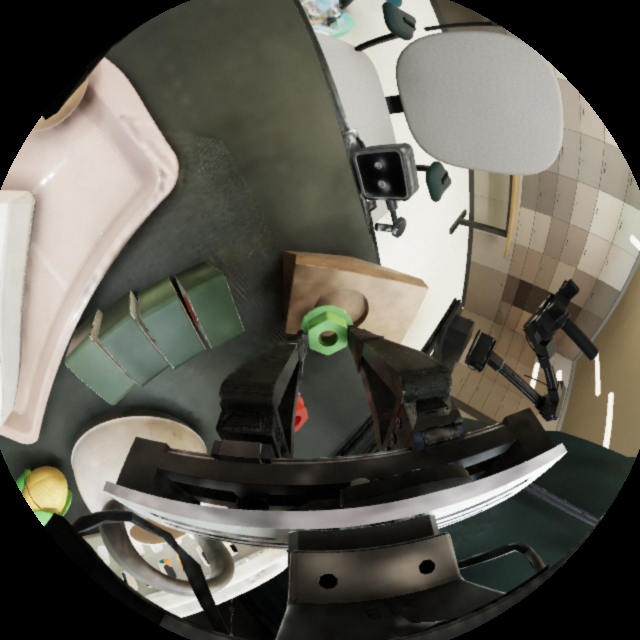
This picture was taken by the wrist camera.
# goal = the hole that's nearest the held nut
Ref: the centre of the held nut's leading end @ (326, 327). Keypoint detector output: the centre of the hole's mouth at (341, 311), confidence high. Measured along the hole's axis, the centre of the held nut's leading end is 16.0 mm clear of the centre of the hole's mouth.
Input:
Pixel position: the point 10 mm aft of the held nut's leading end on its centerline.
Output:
(327, 335)
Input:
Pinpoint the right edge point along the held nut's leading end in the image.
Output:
(352, 323)
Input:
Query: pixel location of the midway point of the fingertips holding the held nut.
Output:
(327, 332)
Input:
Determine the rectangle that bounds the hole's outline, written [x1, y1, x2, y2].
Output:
[313, 287, 368, 332]
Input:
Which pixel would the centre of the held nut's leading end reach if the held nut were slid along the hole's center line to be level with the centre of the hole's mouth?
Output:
(325, 312)
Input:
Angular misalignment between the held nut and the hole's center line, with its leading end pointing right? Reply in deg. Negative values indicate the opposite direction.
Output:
-1
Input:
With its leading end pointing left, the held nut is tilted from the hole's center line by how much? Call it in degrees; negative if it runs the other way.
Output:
1
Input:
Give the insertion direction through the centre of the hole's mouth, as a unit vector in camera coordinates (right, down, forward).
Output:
[-0.03, -0.62, 0.79]
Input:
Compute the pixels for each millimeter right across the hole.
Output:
1.4
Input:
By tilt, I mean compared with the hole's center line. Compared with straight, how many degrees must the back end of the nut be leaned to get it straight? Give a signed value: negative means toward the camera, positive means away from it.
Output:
+6°
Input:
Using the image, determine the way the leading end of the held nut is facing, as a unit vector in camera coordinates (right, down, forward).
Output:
[-0.04, -0.52, 0.85]
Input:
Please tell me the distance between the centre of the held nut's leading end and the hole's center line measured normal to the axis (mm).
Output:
11.7 mm
